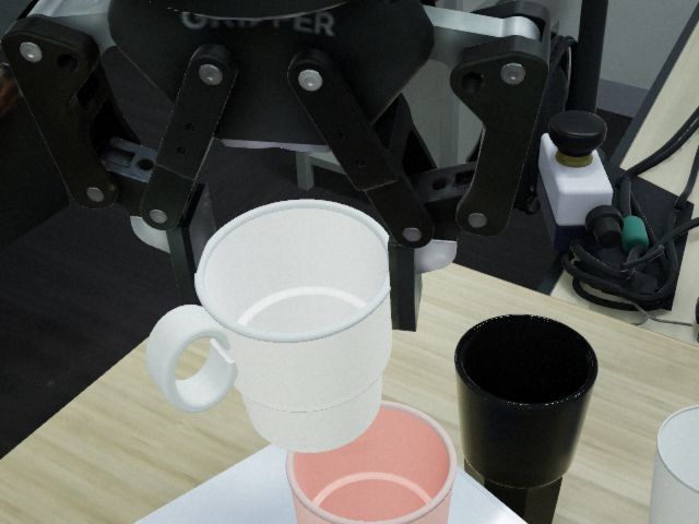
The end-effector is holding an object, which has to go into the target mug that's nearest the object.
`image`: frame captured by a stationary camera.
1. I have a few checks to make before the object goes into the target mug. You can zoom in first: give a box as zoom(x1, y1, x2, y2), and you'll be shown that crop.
zoom(160, 124, 560, 524)
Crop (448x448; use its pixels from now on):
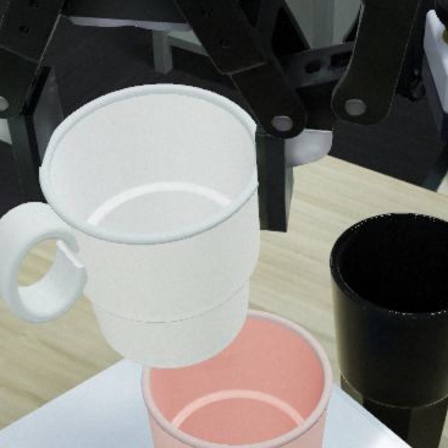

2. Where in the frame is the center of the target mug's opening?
[236, 374]

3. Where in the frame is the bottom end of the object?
[173, 310]

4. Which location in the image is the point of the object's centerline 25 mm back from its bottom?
[165, 256]

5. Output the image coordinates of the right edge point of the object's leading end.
[247, 304]

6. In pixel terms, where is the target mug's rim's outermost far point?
[231, 312]

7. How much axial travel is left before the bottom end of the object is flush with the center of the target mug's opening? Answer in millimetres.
27.5 mm

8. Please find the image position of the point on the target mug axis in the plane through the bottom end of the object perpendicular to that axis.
[234, 313]

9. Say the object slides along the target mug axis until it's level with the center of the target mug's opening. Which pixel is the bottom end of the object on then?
[177, 371]

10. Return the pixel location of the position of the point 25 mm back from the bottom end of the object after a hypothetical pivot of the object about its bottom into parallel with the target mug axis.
[169, 249]

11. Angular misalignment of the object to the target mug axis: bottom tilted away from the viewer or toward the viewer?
away

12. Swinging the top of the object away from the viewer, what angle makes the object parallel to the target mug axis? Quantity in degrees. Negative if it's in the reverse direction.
6.9

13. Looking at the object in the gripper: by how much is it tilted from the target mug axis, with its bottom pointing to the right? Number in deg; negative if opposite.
2.4

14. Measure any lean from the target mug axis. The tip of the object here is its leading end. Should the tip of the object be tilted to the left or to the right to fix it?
The tip should be tilted to the left.

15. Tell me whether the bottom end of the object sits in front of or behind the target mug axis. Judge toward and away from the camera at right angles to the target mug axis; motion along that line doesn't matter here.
behind

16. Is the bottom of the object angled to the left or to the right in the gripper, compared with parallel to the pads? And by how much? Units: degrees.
1.1 deg right

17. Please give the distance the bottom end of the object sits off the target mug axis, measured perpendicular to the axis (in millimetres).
19.4
